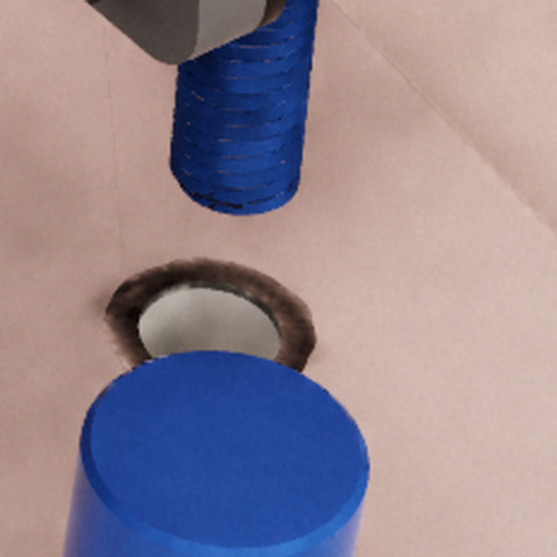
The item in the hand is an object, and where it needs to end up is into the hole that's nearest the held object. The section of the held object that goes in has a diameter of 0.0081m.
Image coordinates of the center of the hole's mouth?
[210, 331]
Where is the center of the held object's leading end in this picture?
[234, 172]
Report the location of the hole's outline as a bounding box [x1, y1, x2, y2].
[139, 280, 281, 382]
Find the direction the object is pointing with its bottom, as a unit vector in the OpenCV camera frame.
[-0.09, 0.75, 0.65]
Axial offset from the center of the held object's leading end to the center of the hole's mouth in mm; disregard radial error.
6.8 mm
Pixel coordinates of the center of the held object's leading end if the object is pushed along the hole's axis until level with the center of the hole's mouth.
[221, 250]
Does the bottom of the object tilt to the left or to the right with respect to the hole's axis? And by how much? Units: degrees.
3.0 deg right
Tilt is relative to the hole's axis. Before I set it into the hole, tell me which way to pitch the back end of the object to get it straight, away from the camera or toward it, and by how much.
Toward the camera by 2.4°
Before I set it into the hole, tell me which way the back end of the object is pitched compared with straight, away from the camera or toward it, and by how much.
Away from the camera by 2.4°
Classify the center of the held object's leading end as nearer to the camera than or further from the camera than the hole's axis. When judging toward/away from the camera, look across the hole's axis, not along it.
Further
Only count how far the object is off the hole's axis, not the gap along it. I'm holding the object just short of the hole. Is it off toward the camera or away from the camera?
It's off away from the camera.
